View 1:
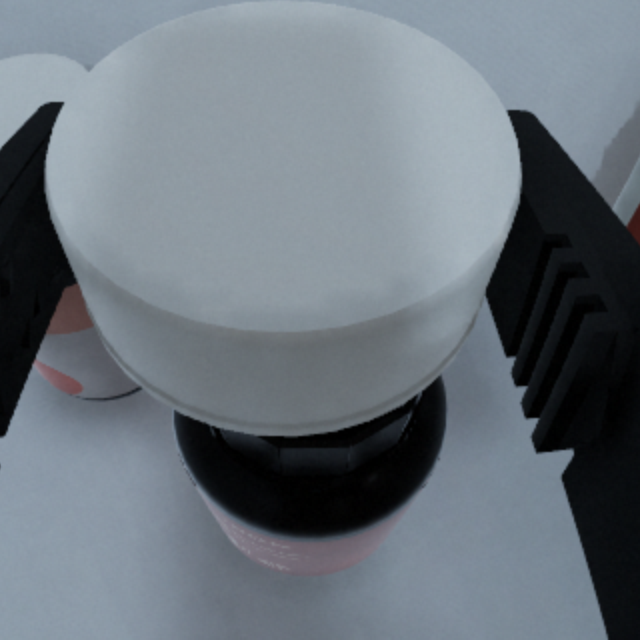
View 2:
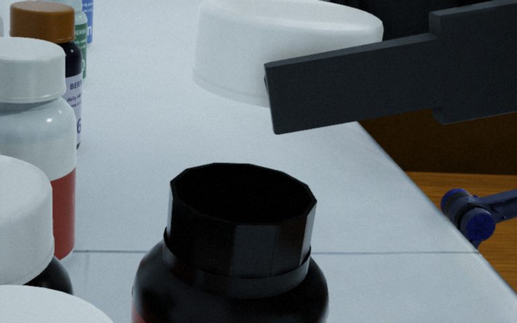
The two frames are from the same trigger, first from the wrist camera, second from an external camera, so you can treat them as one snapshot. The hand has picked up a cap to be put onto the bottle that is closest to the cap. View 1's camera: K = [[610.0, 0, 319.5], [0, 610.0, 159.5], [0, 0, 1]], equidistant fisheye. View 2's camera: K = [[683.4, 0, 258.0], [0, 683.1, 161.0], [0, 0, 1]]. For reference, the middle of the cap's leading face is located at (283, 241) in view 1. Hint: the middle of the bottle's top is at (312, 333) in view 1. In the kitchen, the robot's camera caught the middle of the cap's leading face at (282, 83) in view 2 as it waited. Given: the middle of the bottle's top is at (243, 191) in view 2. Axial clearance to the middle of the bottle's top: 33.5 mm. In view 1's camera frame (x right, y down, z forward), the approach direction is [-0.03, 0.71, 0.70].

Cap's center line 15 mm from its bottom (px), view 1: (283, 149)
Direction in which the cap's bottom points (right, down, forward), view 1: [-0.04, 0.71, 0.70]
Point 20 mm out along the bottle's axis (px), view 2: (251, 125)
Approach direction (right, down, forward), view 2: [-0.11, 0.92, 0.38]
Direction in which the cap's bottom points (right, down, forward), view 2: [-0.11, 0.93, 0.36]
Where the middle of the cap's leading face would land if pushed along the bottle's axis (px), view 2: (267, 198)
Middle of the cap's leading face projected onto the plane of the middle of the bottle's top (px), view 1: (287, 366)
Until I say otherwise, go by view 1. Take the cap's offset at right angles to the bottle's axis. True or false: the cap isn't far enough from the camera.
True
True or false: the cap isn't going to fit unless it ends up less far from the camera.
False
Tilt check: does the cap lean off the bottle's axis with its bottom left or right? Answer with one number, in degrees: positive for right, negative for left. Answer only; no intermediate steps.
-1
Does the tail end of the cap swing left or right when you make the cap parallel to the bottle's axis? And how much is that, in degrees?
Left, 1 degree
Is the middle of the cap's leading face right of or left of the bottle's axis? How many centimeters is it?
Left, 0.41 cm
